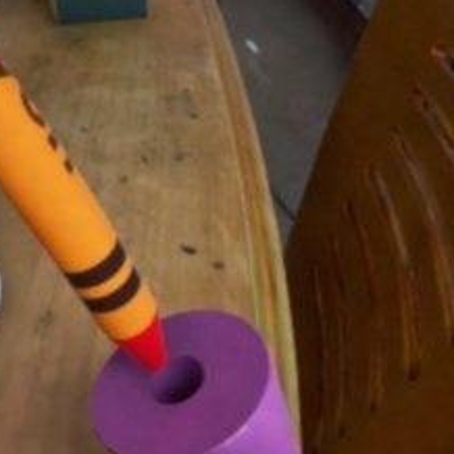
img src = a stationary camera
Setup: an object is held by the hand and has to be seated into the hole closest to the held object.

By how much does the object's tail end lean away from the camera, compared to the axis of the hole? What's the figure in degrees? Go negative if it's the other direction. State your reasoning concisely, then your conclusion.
If it were straight, the object would be seen about 47° from end-on
It's seen about 43° from end-on
Its tail end leans 47 - 43 = 4° closer to the camera, so its leading end points farther from the camera
Final answer: -4
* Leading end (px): (157, 364)
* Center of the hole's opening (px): (176, 379)
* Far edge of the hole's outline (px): (165, 361)
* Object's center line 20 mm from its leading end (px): (99, 270)
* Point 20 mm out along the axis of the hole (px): (120, 280)
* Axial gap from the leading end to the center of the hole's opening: 2.4 mm
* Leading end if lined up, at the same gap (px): (170, 369)
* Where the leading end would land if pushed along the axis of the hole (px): (163, 374)
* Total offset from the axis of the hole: 2.7 mm
